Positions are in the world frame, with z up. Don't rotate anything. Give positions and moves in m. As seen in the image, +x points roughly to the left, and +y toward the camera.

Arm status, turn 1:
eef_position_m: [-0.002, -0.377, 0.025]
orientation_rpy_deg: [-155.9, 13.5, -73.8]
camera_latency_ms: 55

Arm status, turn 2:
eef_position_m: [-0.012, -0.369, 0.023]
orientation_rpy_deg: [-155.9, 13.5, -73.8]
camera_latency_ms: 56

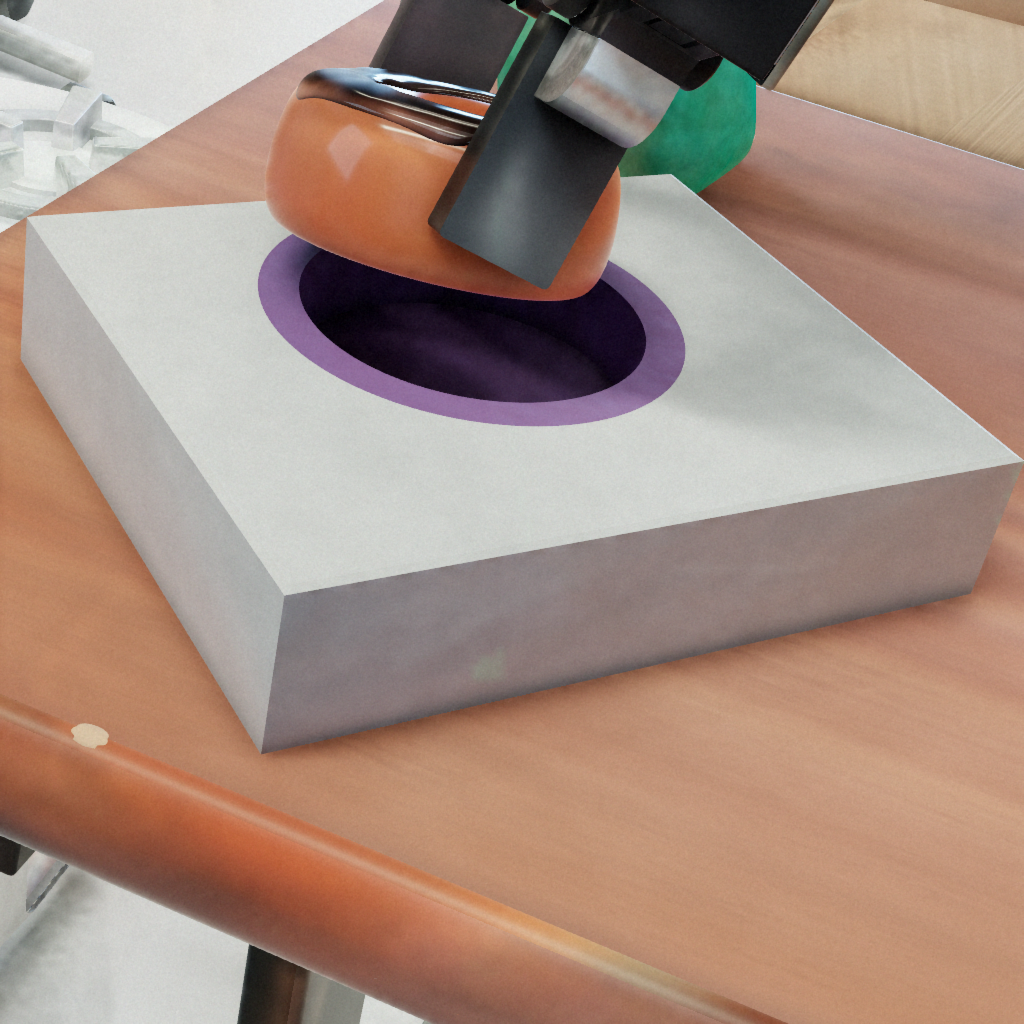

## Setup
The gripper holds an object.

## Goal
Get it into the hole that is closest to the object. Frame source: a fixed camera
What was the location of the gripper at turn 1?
[-0.002, -0.377, 0.025]
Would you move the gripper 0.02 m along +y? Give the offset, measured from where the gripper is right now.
[0.000, 0.020, 0.000]
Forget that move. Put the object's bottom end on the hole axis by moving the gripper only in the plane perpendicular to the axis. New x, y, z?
[-0.021, -0.367, 0.023]
